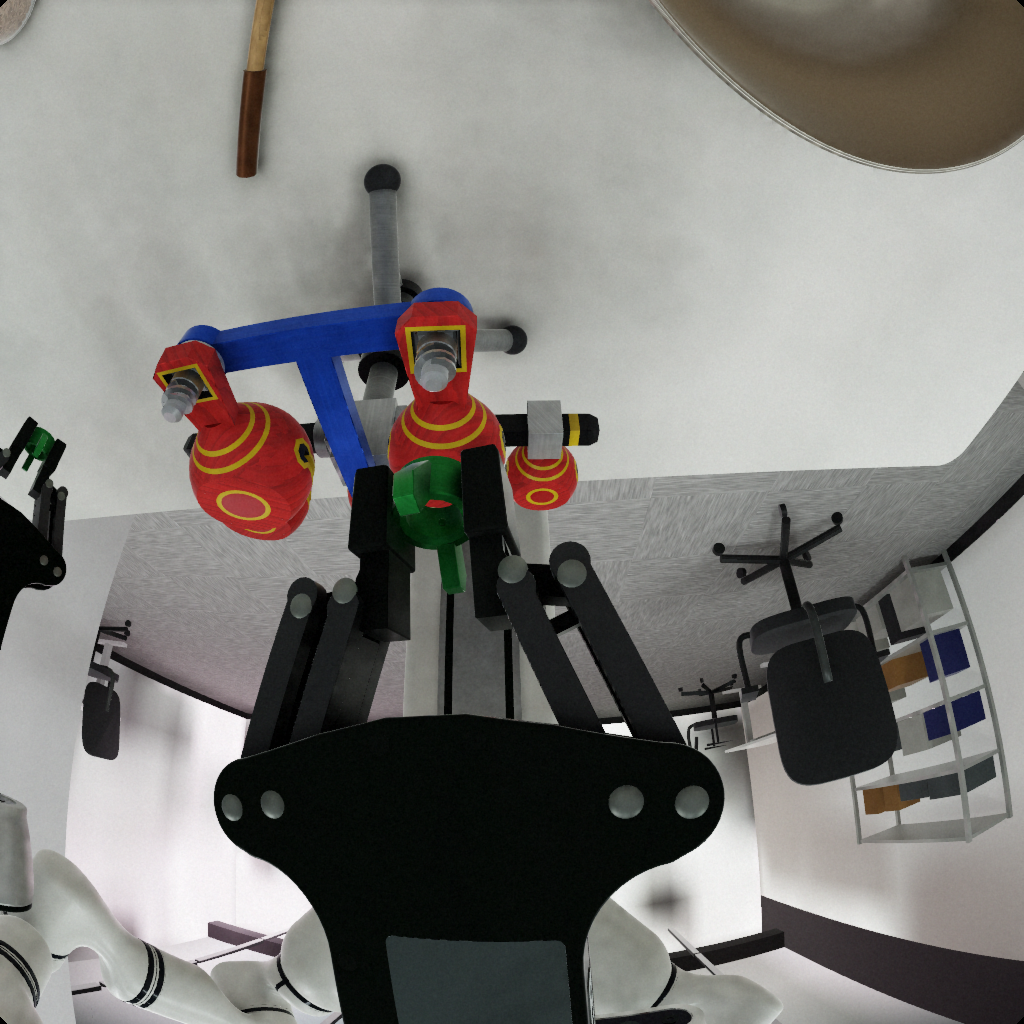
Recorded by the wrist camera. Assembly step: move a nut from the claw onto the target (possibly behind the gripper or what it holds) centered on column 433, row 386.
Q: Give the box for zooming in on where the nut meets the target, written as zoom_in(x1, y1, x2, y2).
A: zoom_in(260, 310, 520, 570)
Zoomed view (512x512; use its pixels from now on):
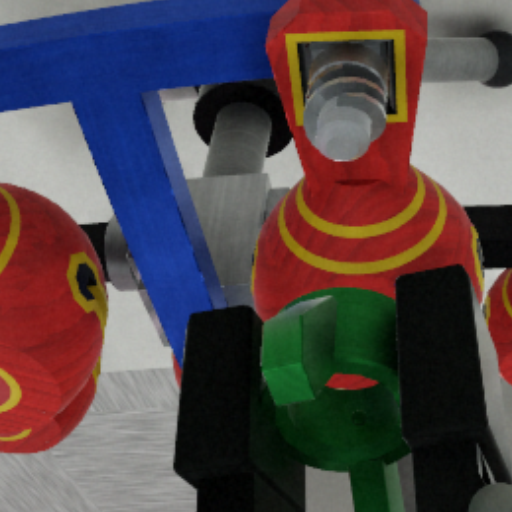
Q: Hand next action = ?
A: Tilt the nut's tail end 9° away from the camera, pivoting on its leading end. Move the nut 2.9 mm left and 2.2 mm towards the camera. Then guide it straight on.
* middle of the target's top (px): x=341, y=149
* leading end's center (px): x=347, y=345
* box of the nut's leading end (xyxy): [266, 284, 428, 399]
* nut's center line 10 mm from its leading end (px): x=343, y=413
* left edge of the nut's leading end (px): x=266, y=338
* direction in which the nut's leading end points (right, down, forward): [-0.06, -0.74, 0.67]
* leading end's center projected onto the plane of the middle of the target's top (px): x=362, y=164
